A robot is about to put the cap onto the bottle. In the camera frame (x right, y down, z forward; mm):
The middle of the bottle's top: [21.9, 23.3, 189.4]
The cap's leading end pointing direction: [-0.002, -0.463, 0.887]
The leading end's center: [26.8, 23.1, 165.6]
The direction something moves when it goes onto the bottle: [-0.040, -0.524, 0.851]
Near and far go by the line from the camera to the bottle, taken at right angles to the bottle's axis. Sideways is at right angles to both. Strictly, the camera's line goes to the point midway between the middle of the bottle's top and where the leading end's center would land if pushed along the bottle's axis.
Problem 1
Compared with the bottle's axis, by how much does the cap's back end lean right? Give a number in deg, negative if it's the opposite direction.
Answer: -1.1
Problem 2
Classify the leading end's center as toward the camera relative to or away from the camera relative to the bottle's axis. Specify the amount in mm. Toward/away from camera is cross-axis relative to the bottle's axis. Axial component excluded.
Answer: Toward, 11.1 mm
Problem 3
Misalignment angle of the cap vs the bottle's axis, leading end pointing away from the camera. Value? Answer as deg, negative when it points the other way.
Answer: 4.5
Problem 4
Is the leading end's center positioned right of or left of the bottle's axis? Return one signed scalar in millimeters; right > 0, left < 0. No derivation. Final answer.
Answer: 7.2
